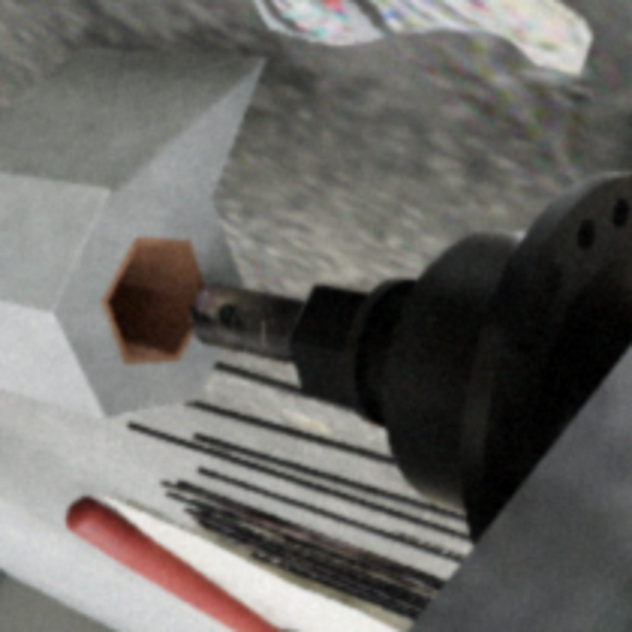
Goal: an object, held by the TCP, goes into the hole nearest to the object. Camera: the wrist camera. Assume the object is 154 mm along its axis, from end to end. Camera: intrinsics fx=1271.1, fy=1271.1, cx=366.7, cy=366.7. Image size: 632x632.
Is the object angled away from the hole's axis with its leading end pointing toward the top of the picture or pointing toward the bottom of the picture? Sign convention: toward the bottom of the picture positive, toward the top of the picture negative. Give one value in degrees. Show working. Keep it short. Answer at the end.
Leading end at (207, 312)
50 mm back along its center line: (563, 388)
If it were straight, that would be at (565, 392)
The difference has a component of 2.6 px toward the top of the picture
At about 10.18 px/mm, that's 2.6 / 10.18 = 0.3 mm
Its tail end leans asin(0.3 / 50) = 0° that way
=> 0
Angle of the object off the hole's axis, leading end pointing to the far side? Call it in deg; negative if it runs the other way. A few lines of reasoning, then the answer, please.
If it were straight, the object would be seen about 46° from end-on
It's seen about 45° from end-on
Its tail end leans 46 - 45 = 1° to the near side, so its leading end points to the far side
=> 1
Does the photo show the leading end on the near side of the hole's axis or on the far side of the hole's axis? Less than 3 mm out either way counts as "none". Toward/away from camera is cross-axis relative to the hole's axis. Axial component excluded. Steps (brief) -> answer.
Leading end at (207, 312), hole at (157, 301)
Gap along the axis ≈ 1.5 mm
Pushed straight in, it lands at (199, 311)
Its miss has a component of 42.9 px to the far side
Scale that way ≈ 6.0 px/mm
Offset = 42.9 / 6.0 = 7.2 mm
=> Far side
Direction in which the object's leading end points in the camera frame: [-0.77, -0.18, 0.61]
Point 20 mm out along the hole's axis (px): (282, 328)
